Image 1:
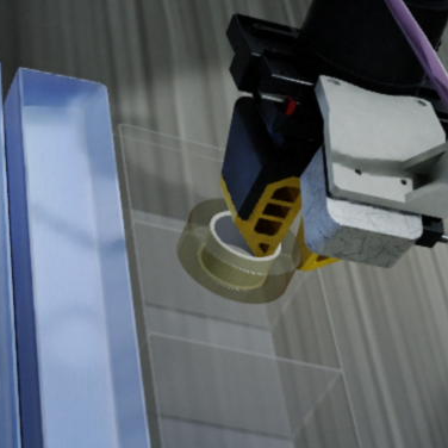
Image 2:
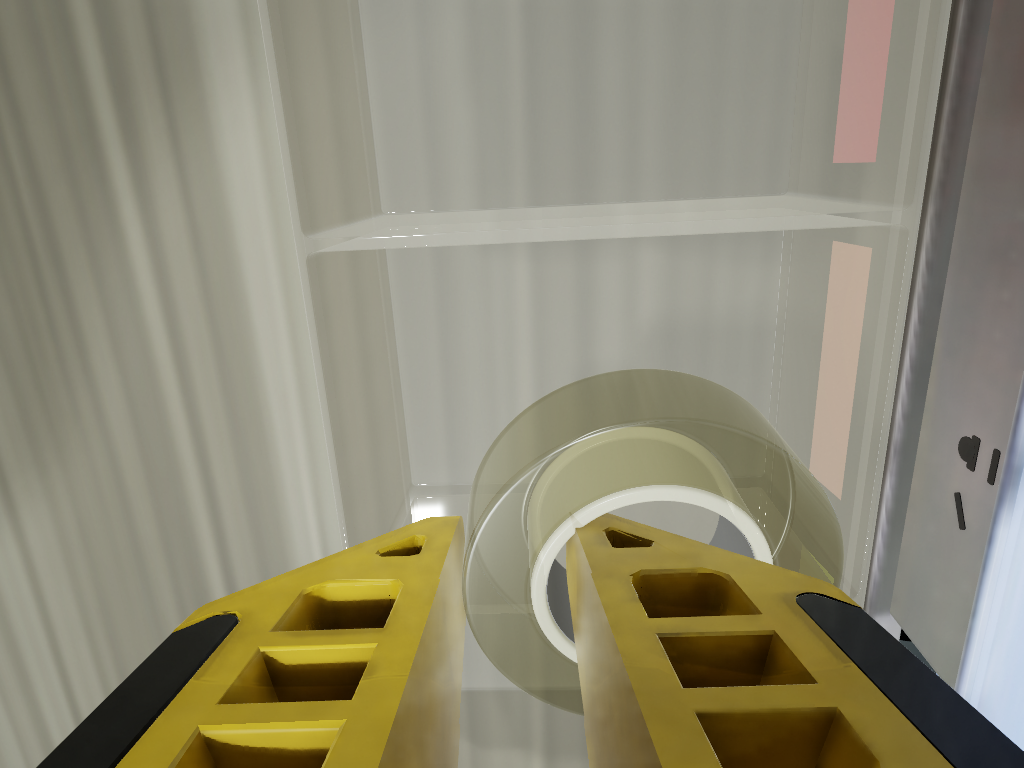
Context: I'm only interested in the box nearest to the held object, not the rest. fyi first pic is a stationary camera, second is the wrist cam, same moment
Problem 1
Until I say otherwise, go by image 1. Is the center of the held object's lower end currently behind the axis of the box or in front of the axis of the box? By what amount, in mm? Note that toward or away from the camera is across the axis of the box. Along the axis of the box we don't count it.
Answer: 7.6 mm behind
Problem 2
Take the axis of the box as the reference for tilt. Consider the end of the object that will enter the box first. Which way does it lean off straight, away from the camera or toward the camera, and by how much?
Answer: Toward the camera, 3°
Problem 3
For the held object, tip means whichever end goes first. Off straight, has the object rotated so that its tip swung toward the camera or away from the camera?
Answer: Toward the camera
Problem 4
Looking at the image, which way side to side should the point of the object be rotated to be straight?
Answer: Left
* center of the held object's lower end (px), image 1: [232, 265]
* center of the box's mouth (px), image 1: [236, 295]
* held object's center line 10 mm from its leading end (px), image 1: [239, 248]
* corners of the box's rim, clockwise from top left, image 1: [133, 221], [316, 263], [341, 369], [148, 330]
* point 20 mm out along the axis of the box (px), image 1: [255, 264]
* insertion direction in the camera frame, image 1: [-0.44, 0.70, 0.56]
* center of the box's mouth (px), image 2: [600, 438]
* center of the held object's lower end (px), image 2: [630, 516]
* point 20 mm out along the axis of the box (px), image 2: [612, 495]
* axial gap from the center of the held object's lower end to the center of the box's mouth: 7.5 mm
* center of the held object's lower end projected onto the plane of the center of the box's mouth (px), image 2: [624, 494]
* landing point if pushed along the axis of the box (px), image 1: [225, 276]
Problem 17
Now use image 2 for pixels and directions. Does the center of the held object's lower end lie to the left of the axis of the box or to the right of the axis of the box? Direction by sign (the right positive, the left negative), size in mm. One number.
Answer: 1.8
